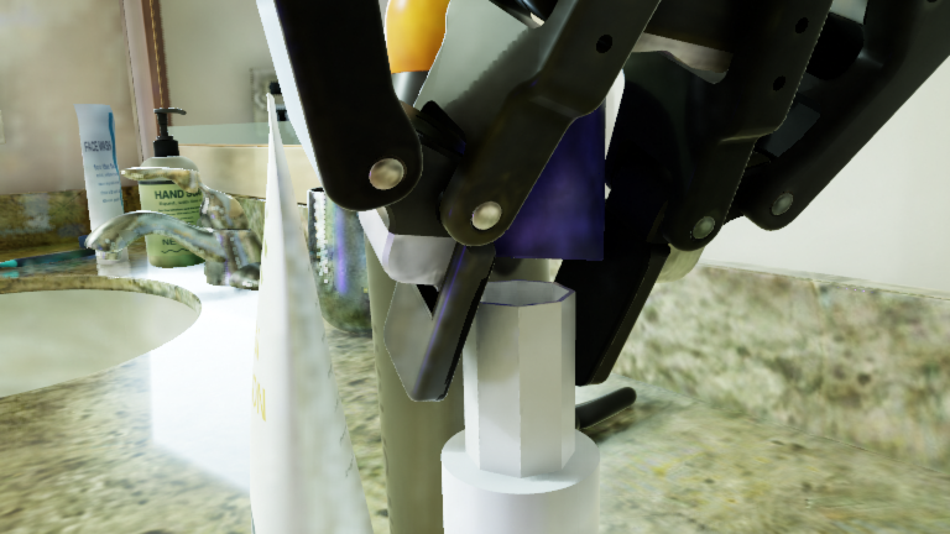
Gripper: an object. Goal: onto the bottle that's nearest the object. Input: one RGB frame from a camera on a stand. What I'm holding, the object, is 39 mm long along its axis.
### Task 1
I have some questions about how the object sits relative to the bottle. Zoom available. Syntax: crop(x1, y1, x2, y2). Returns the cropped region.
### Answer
crop(360, 160, 660, 460)
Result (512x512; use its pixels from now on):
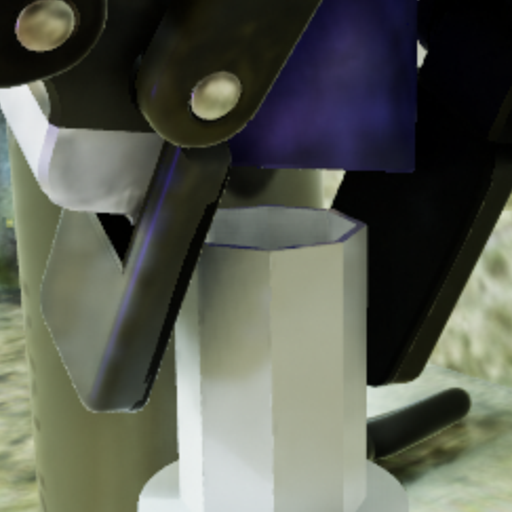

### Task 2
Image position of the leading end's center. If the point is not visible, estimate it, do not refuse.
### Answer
[267, 167]

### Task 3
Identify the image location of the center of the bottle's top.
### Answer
[269, 225]

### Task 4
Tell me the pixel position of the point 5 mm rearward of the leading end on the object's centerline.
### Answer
[269, 126]

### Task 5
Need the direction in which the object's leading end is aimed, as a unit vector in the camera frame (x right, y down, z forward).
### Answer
[-0.03, 1.00, 0.01]

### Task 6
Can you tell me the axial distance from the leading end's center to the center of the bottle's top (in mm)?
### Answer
7.3 mm

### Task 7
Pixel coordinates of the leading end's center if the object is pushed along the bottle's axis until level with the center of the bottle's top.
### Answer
[268, 226]

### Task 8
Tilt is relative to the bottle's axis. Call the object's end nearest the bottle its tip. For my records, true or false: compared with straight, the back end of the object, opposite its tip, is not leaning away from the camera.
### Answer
False

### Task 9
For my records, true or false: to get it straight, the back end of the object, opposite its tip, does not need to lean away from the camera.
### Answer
True

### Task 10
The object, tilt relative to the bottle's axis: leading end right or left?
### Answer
Left

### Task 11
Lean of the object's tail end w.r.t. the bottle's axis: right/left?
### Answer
Right
